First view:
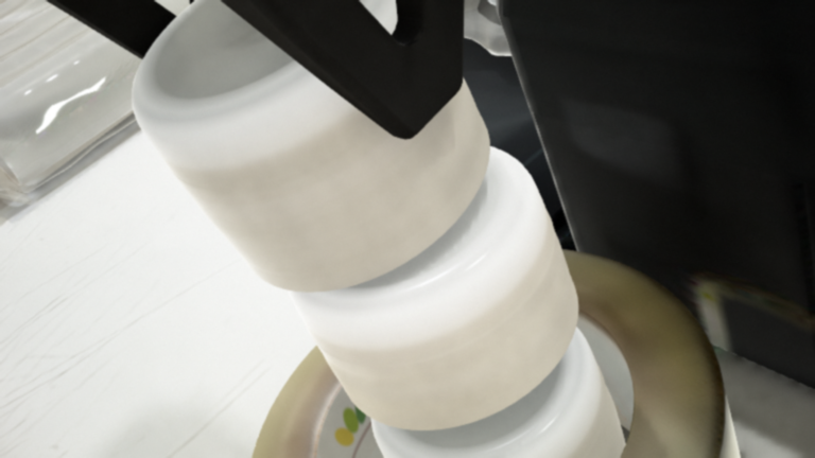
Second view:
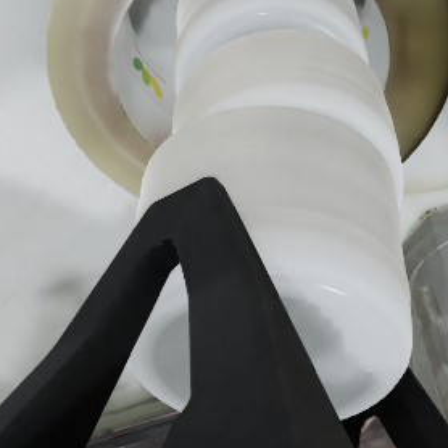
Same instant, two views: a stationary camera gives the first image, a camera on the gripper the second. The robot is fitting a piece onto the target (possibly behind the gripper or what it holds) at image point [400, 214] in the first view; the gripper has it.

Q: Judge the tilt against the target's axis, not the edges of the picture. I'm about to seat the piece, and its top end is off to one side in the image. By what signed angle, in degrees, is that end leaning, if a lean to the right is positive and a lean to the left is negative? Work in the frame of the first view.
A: -4.2°

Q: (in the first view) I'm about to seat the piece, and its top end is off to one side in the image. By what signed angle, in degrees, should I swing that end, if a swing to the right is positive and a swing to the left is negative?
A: 4.2°

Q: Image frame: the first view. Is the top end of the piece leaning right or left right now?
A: Left

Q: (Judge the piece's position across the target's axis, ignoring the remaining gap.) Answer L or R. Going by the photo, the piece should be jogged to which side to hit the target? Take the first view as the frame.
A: R

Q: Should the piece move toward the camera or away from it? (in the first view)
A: toward

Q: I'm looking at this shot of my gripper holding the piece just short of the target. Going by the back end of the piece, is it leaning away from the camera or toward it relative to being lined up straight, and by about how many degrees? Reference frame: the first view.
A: Toward the camera, 5.9°
